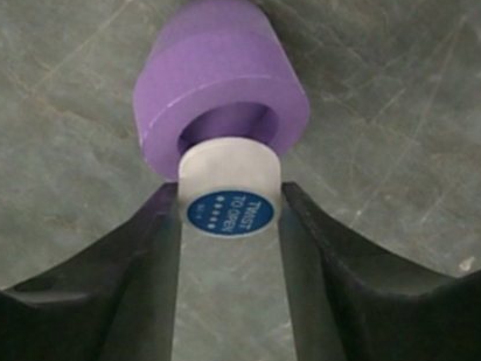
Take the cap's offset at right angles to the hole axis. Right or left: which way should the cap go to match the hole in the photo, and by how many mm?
Right, 3 mm

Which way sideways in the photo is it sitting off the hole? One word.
left

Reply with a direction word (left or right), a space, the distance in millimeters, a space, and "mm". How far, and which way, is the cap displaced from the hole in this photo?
left 3 mm

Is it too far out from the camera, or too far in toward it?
Too far out from the camera, 4 mm.

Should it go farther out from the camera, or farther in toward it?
Farther in toward the camera, 4 mm.

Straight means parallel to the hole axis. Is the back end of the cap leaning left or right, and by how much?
Left, 14°

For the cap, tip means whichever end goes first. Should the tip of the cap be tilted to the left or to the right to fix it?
The tip should be tilted to the left.

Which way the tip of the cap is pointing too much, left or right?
It points too much to the right.

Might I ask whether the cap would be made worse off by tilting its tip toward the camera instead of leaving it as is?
No

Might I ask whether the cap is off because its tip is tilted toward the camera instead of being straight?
No
